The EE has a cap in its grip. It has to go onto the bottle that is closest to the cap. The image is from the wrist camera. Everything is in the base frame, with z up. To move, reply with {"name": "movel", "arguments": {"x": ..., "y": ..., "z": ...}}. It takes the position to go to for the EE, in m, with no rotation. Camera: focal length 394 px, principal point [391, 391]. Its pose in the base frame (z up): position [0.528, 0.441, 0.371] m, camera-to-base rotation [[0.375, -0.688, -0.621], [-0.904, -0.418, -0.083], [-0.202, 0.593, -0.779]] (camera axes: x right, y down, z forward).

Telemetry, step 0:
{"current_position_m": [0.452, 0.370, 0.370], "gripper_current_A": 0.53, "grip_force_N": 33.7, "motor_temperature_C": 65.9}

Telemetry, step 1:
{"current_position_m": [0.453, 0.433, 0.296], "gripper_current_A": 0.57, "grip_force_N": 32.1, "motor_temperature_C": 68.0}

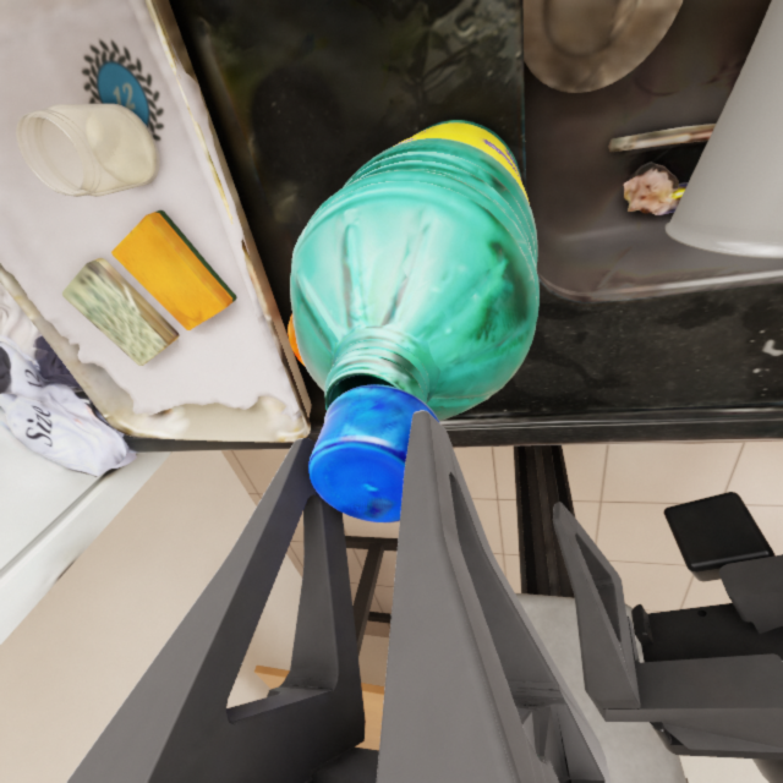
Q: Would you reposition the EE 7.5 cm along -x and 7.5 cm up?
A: {"name": "movel", "arguments": {"x": 0.378, "y": 0.433, "z": 0.371}}
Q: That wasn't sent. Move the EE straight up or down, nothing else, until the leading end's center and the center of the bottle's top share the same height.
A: {"name": "movel", "arguments": {"x": 0.453, "y": 0.433, "z": 0.294}}
